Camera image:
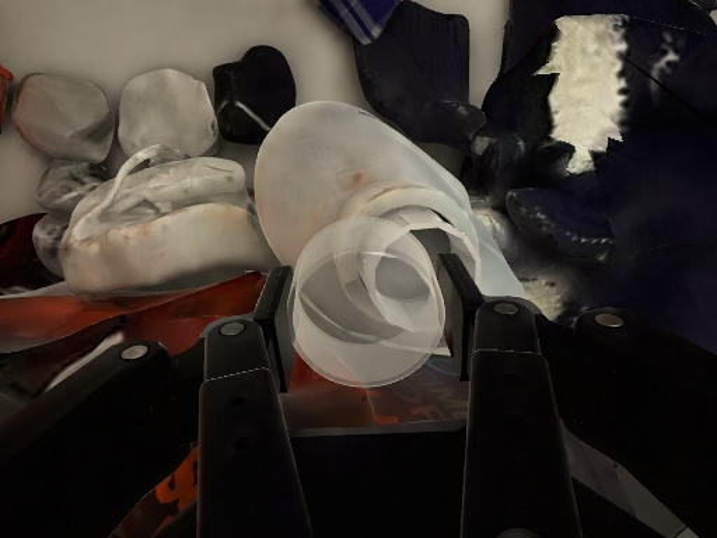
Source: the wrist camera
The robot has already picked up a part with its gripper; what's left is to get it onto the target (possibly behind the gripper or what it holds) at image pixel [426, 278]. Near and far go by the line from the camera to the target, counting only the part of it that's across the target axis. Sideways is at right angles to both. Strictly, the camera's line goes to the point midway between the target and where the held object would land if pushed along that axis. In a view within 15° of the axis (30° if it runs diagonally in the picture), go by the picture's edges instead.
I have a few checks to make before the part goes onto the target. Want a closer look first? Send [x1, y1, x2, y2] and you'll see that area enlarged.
[140, 130, 520, 510]
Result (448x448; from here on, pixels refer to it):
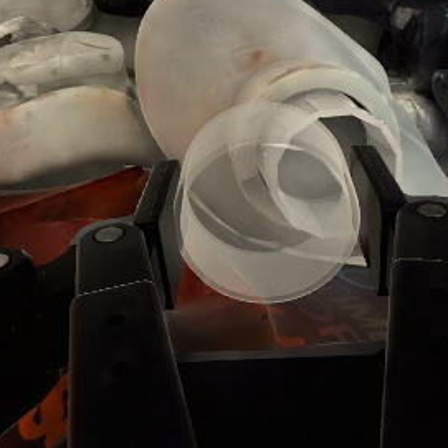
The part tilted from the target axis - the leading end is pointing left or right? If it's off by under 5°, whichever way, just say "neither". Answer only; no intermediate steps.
Right
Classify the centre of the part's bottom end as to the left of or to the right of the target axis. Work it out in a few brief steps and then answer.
Leading end at (264, 182), target at (337, 175)
Gap along the axis ≈ 5.4 mm
Pushed straight on, it lands at (262, 176)
Its miss has a component of 65.2 px left
Scale that way ≈ 3.47 px/mm
Offset = 65.2 / 3.47 = 18.8 mm
=> Left
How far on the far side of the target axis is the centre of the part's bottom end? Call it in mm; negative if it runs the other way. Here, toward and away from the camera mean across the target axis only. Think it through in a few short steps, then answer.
Leading end at (264, 182), target at (337, 175)
Gap along the axis ≈ 5.4 mm
Pushed straight on, it lands at (262, 176)
Its miss has a component of 37.8 px to the near side
Scale that way ≈ 3.25 px/mm
Offset = 37.8 / 3.25 = 11.6 mm
=> -11.6
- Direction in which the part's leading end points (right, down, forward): [-0.02, -0.37, 0.93]
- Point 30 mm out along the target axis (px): (369, 213)
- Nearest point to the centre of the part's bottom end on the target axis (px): (342, 181)
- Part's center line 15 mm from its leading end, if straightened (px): (271, 201)
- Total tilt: 7°
